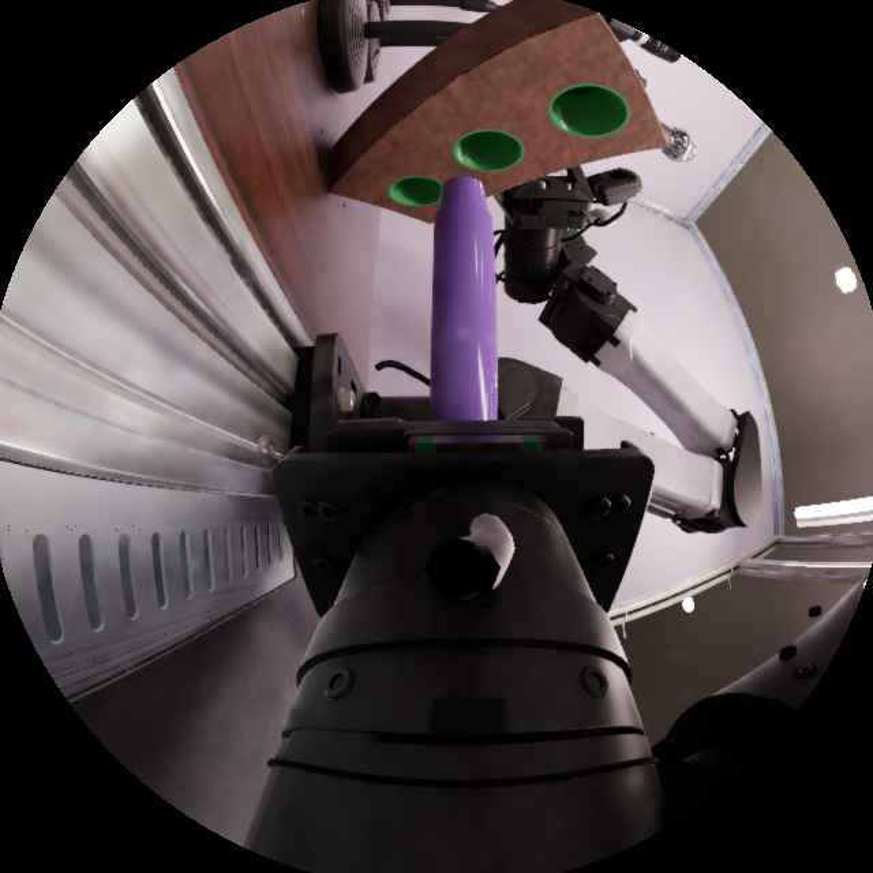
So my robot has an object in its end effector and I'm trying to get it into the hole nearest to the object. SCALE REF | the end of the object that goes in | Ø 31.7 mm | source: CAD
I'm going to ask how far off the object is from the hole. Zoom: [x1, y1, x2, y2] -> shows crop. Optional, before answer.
[330, 70, 630, 370]
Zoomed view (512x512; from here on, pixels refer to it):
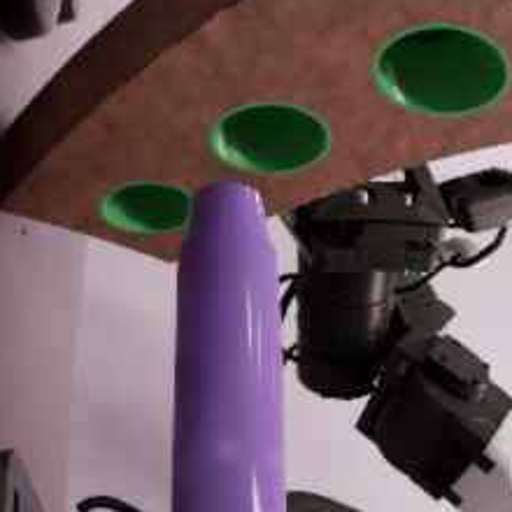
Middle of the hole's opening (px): (270, 140)
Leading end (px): (226, 200)
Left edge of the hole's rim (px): (214, 142)
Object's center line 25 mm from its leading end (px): (227, 259)
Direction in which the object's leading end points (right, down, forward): [0.01, -0.99, -0.16]
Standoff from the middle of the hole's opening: 21.4 mm
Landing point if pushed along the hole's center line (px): (223, 155)
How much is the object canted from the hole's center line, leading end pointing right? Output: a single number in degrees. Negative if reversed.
+1
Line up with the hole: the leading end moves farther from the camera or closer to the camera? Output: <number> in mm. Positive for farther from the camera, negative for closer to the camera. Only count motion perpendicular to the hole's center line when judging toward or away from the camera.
-8.0
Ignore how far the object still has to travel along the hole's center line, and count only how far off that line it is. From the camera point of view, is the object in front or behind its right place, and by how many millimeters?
Behind, 8.0 mm
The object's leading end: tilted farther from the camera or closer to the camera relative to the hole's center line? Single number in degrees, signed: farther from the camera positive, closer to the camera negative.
+1
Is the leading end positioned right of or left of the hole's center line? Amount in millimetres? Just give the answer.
16.2 mm left
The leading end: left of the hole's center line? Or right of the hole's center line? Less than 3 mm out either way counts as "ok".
Left
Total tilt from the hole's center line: 2°
